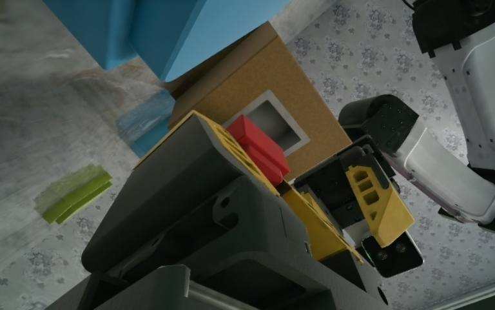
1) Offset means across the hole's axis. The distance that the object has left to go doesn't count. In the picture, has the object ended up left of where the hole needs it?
Yes
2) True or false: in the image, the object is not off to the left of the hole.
False
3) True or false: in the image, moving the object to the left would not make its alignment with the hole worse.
False
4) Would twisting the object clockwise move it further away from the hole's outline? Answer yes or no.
No
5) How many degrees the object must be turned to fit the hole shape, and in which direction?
5.2° clockwise
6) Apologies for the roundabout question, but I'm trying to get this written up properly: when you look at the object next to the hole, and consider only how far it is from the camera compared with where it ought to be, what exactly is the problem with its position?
It's too close to the camera
